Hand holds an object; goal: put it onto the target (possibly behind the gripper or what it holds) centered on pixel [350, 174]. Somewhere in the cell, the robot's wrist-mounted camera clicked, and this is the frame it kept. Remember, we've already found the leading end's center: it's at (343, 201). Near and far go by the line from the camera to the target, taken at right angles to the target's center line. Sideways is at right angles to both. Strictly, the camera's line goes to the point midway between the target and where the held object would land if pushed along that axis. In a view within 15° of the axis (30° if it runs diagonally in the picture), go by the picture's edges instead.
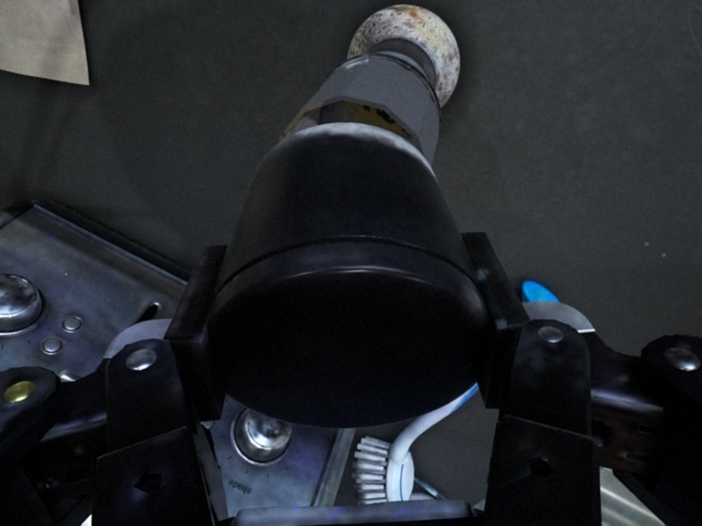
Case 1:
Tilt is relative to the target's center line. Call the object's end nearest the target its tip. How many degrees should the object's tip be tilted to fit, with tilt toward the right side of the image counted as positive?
17°

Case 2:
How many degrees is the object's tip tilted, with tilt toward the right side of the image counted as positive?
-17°

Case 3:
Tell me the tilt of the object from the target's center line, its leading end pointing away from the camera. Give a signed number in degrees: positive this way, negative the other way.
-7

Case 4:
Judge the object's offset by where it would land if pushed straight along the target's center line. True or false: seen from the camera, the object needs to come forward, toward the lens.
False

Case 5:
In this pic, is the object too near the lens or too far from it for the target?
Too near
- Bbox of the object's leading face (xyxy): [250, 119, 436, 264]
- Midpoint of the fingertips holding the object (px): (347, 265)
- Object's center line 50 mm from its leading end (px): (346, 361)
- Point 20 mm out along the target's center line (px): (335, 203)
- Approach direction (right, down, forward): [0.21, -0.55, 0.81]
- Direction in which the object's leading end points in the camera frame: [-0.02, -0.74, 0.68]
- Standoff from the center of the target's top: 25.3 mm
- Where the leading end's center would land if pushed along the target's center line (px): (361, 164)
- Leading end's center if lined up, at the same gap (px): (331, 212)
